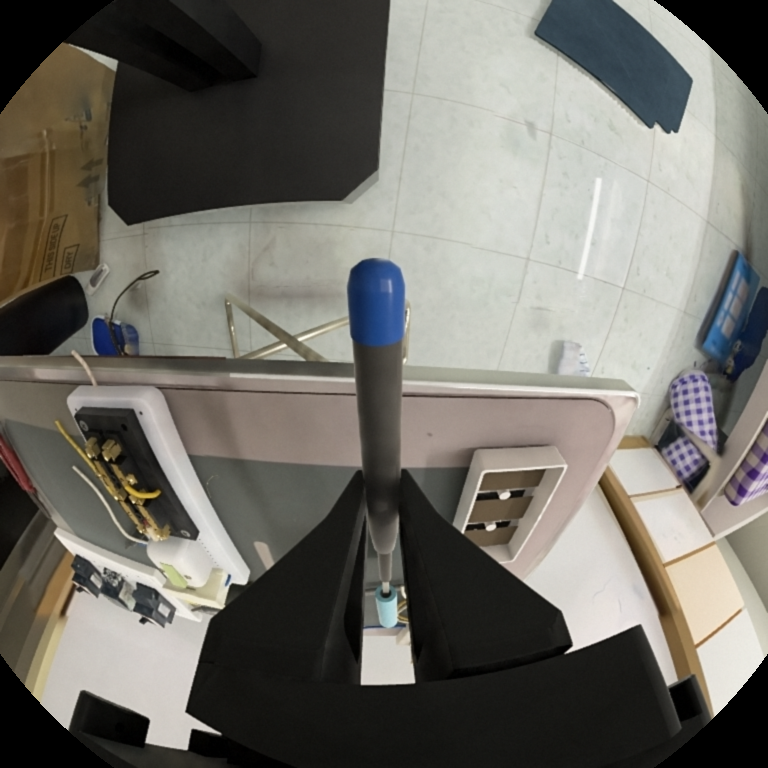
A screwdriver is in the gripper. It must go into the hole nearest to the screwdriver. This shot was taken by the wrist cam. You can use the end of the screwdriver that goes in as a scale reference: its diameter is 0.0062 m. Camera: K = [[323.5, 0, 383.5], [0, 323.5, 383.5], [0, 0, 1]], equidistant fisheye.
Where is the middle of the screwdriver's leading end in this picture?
(386, 592)
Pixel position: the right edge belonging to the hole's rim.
(391, 592)
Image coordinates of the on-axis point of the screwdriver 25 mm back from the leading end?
(385, 579)
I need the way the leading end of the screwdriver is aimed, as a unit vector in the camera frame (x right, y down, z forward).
[0.02, 0.81, 0.59]
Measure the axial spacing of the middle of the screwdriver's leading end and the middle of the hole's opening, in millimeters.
3.2
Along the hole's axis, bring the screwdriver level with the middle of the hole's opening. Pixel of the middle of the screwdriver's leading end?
(386, 594)
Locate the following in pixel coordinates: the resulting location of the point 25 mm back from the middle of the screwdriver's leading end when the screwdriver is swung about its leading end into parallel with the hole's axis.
(384, 575)
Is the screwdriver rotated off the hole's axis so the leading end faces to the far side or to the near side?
Far side
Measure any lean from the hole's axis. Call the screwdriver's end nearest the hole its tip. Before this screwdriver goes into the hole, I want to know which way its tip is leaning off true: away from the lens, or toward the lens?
Away from the lens
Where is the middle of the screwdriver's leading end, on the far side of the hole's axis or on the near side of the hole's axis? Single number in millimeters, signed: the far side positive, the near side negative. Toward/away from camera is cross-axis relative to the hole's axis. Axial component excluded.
-0.6
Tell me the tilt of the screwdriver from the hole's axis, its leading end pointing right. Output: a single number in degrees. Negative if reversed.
-1
